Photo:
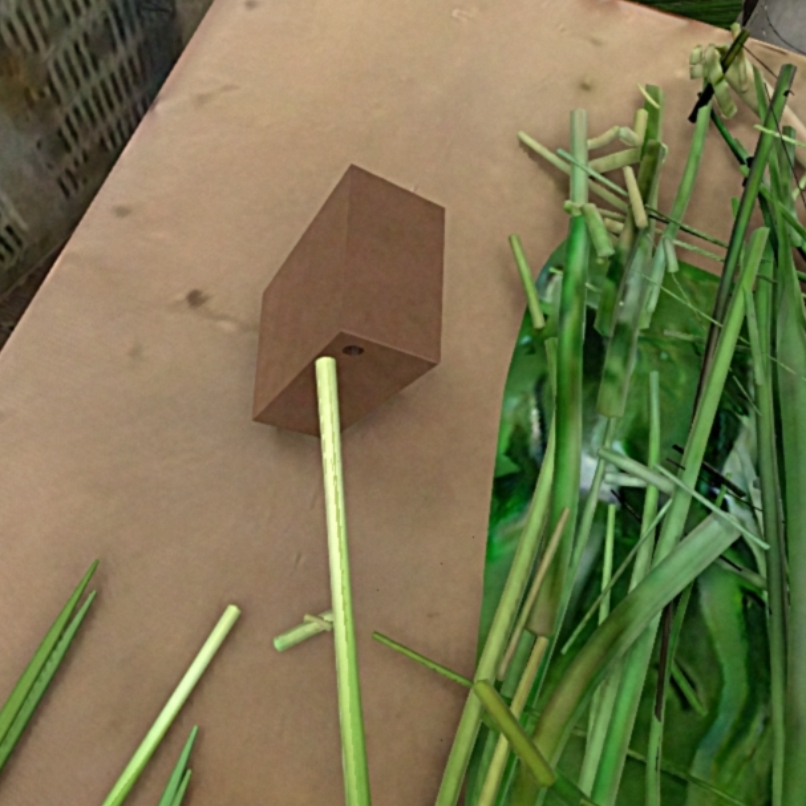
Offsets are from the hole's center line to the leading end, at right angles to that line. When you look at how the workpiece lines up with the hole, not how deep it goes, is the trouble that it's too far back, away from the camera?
No

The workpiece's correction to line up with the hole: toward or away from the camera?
Away

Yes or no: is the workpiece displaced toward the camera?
Yes

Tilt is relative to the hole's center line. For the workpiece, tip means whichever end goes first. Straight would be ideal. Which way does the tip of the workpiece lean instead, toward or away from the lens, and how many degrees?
Toward the lens, 6°

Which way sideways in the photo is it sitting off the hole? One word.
left

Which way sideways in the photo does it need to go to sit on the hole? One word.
right

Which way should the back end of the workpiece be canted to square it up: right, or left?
It should be canted left.

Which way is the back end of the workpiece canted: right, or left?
It's canted right.
